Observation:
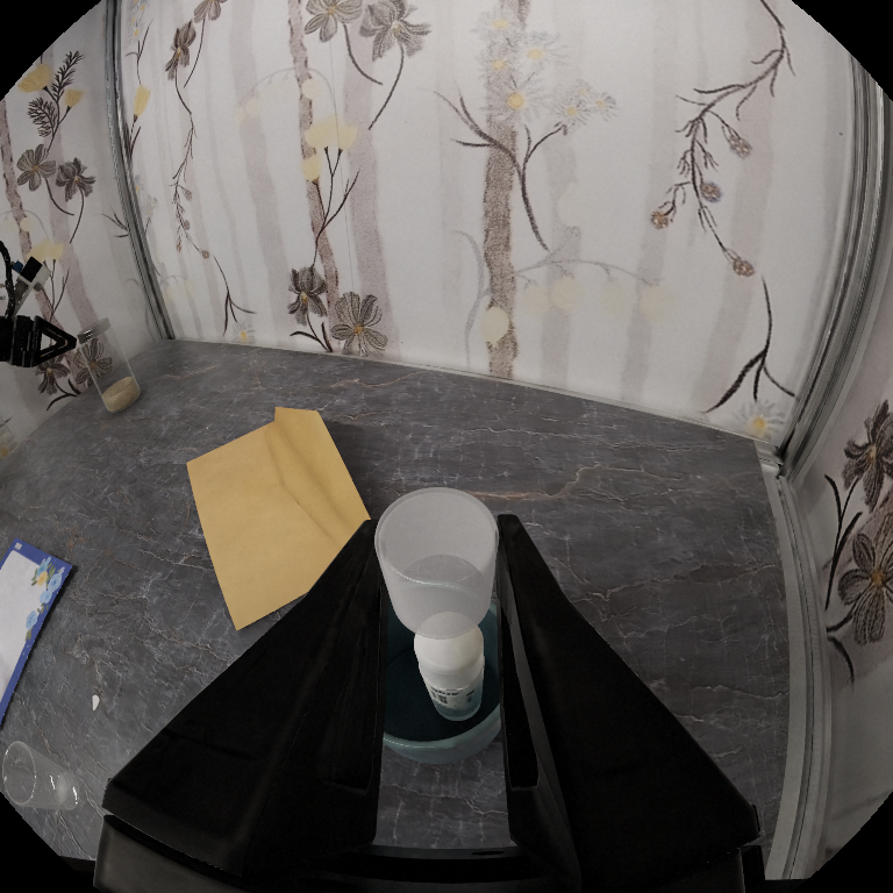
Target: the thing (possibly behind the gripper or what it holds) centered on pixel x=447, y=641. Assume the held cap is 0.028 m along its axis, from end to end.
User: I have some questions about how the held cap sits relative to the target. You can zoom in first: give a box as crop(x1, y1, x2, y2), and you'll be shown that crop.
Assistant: crop(280, 500, 530, 750)
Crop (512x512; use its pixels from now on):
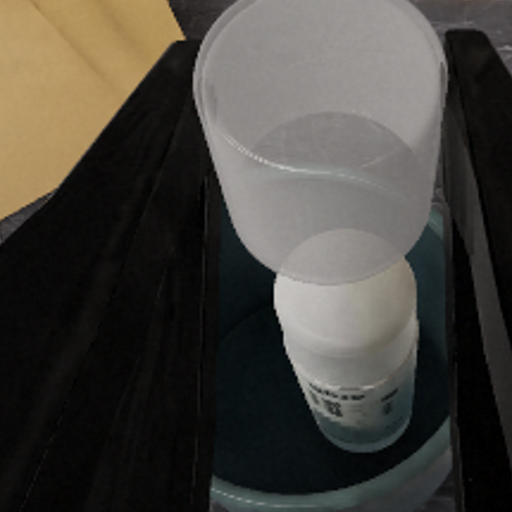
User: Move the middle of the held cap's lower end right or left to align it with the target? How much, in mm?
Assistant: 0 mm
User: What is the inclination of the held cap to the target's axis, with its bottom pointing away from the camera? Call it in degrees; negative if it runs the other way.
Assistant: +2.6
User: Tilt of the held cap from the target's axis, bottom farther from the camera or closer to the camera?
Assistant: Farther
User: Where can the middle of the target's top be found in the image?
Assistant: (341, 289)
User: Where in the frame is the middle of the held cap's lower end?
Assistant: (329, 191)
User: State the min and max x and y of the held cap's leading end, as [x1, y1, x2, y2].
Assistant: [229, 108, 431, 285]
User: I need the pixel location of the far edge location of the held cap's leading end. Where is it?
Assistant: (318, 108)
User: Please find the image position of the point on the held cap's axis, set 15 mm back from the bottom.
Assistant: (324, 131)
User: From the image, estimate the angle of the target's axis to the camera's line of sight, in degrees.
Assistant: 22.4
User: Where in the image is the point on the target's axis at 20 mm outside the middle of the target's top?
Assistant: (334, 235)
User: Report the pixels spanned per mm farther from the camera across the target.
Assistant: 5.6
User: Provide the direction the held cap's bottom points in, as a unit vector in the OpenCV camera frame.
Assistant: [0.03, 0.75, 0.66]
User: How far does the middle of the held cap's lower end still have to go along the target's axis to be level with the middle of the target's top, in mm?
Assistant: 32 mm
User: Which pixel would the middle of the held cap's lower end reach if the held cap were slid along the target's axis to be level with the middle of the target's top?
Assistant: (343, 286)
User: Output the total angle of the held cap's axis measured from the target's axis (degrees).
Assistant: 2.9
